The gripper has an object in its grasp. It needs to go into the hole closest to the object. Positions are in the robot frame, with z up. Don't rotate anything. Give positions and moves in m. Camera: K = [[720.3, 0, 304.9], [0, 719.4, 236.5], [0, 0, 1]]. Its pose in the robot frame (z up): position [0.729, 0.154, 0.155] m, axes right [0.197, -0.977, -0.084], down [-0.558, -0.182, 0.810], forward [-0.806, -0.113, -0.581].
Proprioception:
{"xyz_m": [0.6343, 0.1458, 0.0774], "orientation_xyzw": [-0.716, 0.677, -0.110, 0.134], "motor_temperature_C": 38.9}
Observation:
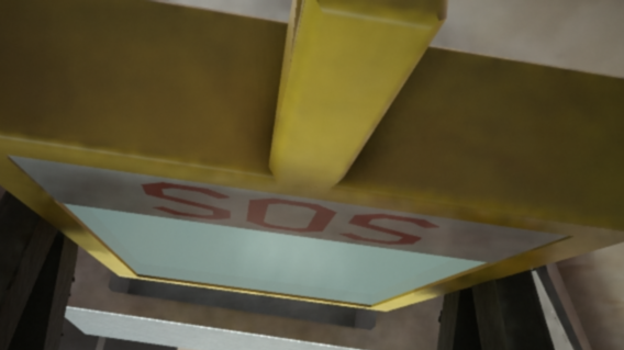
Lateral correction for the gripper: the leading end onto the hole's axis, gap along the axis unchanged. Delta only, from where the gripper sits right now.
[-0.0009, 0.0021, 0.0023]
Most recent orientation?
[-0.716, 0.677, -0.110, 0.134]
